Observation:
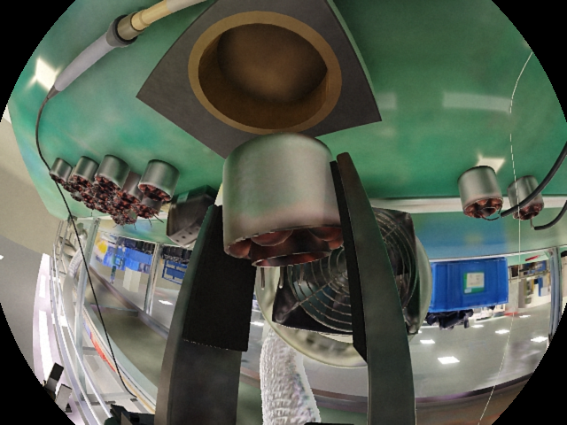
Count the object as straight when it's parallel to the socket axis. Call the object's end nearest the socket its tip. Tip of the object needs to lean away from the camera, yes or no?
No
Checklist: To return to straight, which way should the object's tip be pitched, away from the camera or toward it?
The tip should be pitched 5° toward the camera.
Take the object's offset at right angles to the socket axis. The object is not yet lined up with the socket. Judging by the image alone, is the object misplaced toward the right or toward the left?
Toward the right
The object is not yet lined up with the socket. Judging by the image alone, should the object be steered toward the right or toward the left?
Toward the left
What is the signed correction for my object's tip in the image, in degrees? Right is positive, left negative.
15°
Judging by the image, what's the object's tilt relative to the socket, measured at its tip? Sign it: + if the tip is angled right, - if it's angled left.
-15°
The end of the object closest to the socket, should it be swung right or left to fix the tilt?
It should be swung right.
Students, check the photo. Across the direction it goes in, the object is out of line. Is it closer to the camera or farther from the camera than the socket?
Farther
